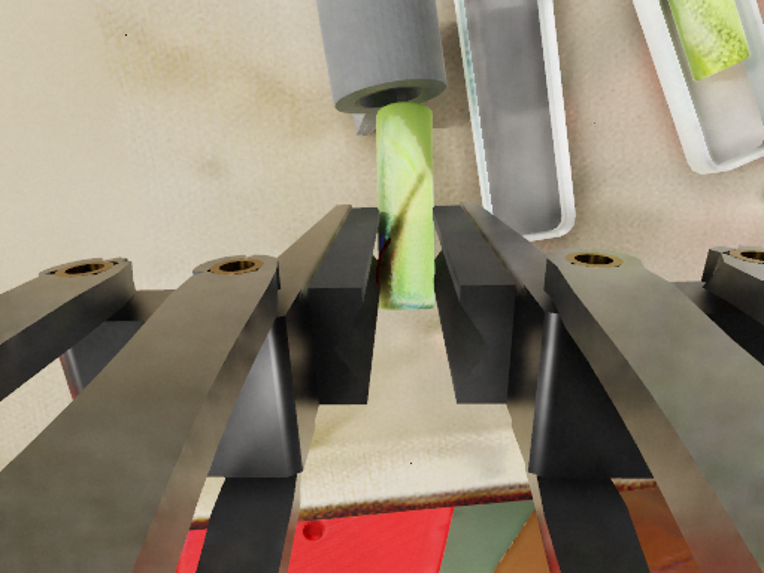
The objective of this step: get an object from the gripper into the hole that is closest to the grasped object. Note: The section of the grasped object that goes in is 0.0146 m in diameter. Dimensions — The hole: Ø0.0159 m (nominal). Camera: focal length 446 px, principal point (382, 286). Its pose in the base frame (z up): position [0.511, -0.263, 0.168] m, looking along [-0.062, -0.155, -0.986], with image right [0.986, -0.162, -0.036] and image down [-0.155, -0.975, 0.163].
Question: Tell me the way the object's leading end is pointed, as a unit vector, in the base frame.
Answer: [0.14, 0.97, -0.18]

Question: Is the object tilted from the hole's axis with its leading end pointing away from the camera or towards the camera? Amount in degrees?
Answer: away, 11°

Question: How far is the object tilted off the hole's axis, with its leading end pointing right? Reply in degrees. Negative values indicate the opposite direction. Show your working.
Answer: Leading end at (404, 112)
50 mm back along its center line: (406, 301)
If it were straight, that would be at (431, 296)
The difference has a component of 24.9 px left
At about 3.69 px/mm, that's 24.9 / 3.69 = 6.7 mm
Its back end leans asin(6.7 / 50) = 8° that way, so its leading end points right
Answer: 8

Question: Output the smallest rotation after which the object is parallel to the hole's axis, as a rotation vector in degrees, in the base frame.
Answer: [11, 0, 8]

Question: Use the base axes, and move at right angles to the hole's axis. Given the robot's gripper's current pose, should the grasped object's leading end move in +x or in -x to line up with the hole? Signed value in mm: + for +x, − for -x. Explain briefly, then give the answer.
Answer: Move right ≈ -3.1 mm, along [1.00, 0.00, 0.03]
Move away from the camera ≈ -4.8 mm, along [0.03, 0.00, -1.00]
x: -3.1 × 1.0 + -4.8 × 0.03 = -3.2 mm
Answer: -3.2

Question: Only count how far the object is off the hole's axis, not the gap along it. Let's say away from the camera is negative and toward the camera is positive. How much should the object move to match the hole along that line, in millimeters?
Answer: +4.8 mm

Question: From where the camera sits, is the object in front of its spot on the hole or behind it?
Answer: behind

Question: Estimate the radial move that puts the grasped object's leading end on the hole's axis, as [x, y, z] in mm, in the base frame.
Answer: [-3.2, 0.0, 4.7]

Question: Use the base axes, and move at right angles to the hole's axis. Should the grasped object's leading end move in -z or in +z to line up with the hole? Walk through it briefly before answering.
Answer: Move right ≈ -3.1 mm, along [1.00, 0.00, 0.03]
Move away from the camera ≈ -4.8 mm, along [0.03, 0.00, -1.00]
z: -3.1 × 0.03 + -4.8 × -1.0 = 4.7 mm
Answer: +z
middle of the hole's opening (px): (390, 98)
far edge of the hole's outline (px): (391, 105)
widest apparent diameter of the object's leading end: 56 px
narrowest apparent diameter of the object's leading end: 23 px
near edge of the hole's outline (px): (388, 89)
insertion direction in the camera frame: [-0.16, -0.97, -0.15]
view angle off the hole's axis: 76°
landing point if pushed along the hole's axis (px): (402, 100)
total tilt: 13°
